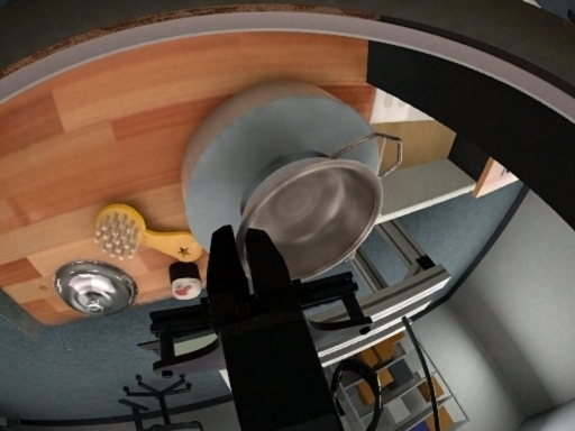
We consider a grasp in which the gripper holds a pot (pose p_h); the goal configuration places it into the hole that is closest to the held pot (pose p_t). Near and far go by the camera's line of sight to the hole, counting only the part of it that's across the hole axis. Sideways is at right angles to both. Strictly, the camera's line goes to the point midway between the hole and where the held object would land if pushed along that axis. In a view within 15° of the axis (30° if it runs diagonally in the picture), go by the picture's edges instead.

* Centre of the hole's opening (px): (293, 198)
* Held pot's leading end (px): (294, 201)
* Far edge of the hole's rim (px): (311, 226)
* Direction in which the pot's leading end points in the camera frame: [-0.39, -0.64, 0.66]
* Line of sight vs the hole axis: 46°
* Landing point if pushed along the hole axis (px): (286, 189)
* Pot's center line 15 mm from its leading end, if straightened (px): (304, 217)
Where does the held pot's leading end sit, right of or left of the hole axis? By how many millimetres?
0.4 mm left
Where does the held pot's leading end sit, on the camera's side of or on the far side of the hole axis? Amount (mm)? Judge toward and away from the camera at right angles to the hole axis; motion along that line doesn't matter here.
11.4 mm to the camera's side
